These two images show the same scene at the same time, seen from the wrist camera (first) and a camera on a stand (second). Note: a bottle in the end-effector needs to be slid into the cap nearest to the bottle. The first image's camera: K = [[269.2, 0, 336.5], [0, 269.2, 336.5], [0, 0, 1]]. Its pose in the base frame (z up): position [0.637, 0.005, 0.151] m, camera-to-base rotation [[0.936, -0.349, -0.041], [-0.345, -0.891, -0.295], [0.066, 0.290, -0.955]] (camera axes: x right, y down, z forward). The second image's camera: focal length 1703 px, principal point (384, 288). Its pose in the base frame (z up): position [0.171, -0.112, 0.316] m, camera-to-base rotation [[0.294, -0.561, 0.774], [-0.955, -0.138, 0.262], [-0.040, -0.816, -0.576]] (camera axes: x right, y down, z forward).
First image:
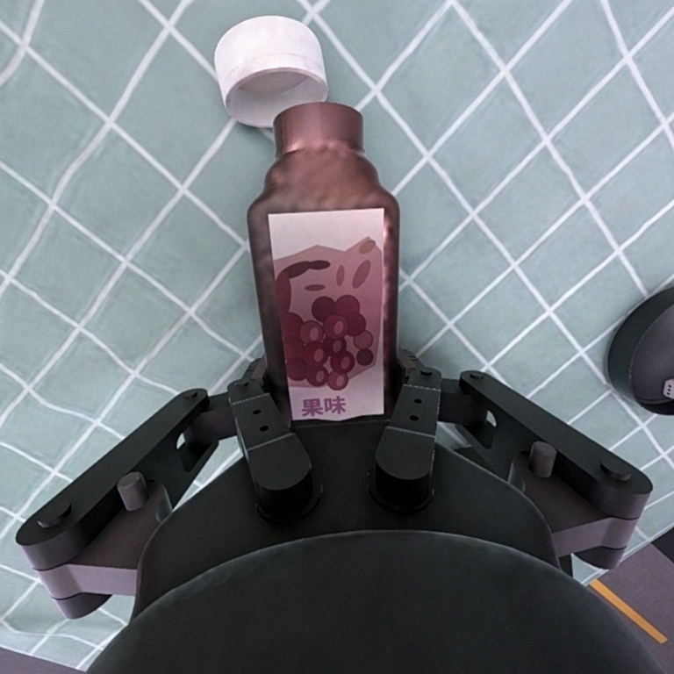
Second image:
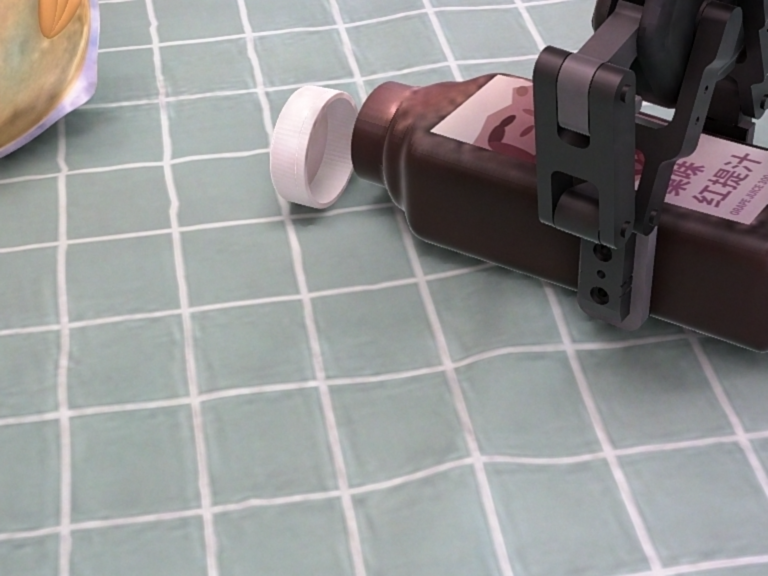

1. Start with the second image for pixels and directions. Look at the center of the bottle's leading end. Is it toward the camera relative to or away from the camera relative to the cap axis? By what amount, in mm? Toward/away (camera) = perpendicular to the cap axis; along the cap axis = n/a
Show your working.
The second image: leading end at (380, 131), cap at (332, 150)
The first image: leading end at (318, 125), cap at (277, 102)
Let g be the gap along the axis, d the offset away from the second image's camera, and s the offset downward in the second image
s ≈ -10.0 mm
In the second image it looks 14.5 mm out along the axis: 0.9 g + 0.43 d = 14.5
In the first image it looks 14.1 mm across the axis (right is positive): 0.85 d - 0.53 s = 14.1
Solving: g = 11.2 mm, d = 10.4 mm
Answer: Away, 10.4 mm

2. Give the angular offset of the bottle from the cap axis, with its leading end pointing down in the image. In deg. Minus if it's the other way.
-4

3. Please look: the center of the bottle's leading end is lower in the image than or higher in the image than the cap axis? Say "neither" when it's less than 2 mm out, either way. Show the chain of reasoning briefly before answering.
Leading end at (380, 131), cap at (332, 150)
Gap along the axis ≈ 11.2 mm
Pushed straight in, it lands at (351, 124)
Its miss has a component of 29.2 px up in the image
Scale that way ≈ 2.91 px/mm
Offset = 29.2 / 2.91 = 10.0 mm
Answer: Higher

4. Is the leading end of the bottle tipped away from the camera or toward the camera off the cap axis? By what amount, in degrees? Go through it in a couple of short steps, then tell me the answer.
If it were straight, the bottle would be seen about 66° from end-on
It's seen about 60° from end-on
Its tail end leans 66 - 60 = 6° toward the camera, so its leading end points away from the camera
Answer: Away, 6 degrees
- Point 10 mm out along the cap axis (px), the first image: (283, 131)
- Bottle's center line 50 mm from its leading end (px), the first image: (326, 255)
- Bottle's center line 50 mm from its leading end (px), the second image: (505, 168)
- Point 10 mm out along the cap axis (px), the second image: (358, 156)
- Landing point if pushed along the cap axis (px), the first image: (312, 91)

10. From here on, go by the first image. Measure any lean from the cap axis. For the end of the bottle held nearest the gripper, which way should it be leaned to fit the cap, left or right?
right

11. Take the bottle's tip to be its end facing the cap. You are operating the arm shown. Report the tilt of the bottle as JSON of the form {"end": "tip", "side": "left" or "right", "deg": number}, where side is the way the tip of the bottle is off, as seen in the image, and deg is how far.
{"end": "tip", "side": "right", "deg": 7}
